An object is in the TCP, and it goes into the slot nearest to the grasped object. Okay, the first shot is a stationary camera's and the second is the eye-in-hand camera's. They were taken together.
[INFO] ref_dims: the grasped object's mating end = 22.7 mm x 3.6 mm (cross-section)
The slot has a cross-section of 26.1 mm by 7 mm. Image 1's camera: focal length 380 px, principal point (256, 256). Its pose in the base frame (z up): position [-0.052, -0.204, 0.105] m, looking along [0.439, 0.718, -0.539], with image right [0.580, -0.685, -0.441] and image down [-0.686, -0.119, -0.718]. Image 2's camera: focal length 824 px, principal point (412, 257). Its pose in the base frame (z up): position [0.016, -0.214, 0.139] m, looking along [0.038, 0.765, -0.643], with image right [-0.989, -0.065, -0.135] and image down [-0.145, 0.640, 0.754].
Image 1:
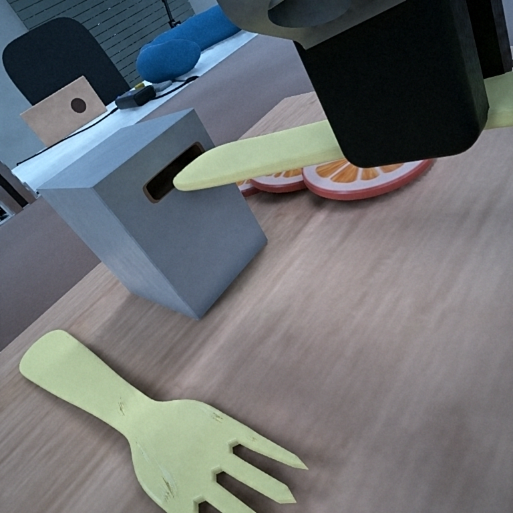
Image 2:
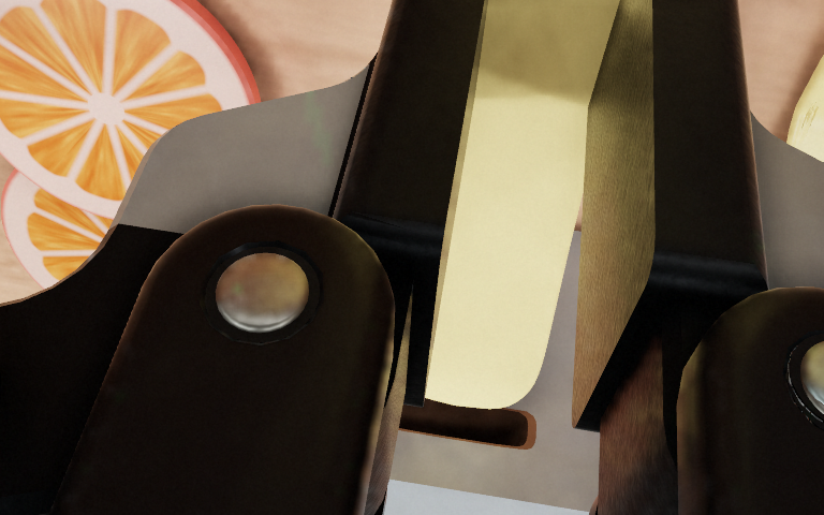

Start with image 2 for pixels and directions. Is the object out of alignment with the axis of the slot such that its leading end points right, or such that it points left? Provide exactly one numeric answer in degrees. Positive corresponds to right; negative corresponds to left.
0.8
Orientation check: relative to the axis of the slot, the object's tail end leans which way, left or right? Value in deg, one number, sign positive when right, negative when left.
-0.8
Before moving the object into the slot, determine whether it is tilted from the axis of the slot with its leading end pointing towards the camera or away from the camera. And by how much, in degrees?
away, 5.1°
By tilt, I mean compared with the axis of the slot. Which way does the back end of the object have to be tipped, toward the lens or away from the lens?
Away from the lens
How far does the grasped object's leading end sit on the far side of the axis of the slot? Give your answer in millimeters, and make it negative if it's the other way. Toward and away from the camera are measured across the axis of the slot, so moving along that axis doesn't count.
0.0
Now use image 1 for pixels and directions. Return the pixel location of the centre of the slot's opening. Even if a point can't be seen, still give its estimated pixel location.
(176, 171)
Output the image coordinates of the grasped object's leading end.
(187, 170)
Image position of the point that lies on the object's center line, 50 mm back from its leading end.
(298, 143)
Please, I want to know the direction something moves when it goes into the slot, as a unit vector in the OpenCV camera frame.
[-0.69, -0.12, 0.72]
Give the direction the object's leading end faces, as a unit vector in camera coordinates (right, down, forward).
[-0.66, -0.04, 0.75]
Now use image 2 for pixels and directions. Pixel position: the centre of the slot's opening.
(453, 419)
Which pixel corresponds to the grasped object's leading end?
(457, 399)
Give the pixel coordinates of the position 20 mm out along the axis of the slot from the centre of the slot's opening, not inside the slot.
(466, 356)
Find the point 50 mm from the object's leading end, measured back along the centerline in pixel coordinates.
(491, 214)
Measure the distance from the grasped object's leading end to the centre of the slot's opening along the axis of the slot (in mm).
6.9 mm
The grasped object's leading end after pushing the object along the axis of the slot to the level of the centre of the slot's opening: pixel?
(453, 419)
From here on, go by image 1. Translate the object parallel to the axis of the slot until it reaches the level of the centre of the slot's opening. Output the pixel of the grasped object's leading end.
(176, 171)
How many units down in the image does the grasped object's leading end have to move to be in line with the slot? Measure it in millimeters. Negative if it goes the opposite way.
0.0
